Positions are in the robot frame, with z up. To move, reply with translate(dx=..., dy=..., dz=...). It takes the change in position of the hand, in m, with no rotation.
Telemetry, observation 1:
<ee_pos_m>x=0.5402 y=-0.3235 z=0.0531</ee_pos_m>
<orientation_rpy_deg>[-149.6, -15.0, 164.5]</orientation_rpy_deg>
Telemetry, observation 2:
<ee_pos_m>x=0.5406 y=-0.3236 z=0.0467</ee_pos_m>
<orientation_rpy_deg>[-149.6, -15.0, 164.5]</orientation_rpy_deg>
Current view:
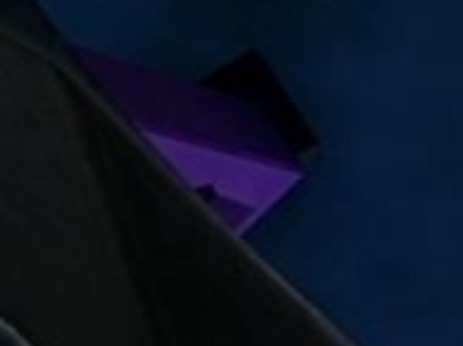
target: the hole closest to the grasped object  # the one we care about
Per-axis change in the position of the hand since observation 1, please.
x=0.0004 y=-0.0001 z=-0.0064
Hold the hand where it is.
translate(dx=0.0000, dy=0.0000, dz=0.0000)
